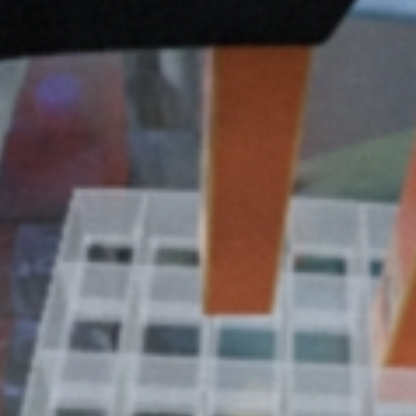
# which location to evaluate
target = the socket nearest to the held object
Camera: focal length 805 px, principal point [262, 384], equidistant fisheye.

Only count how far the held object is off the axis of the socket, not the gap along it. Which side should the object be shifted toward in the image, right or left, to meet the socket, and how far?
Right, 2.8 mm

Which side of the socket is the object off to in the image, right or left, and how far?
Left, 2.8 mm

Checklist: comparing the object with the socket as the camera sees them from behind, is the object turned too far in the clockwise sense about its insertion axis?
No

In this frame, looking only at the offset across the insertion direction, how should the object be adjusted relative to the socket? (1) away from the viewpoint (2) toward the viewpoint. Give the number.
2

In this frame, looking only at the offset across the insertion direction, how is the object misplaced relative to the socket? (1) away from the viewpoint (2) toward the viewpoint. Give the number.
1

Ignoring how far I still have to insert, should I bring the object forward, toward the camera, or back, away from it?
I should bring it forward.
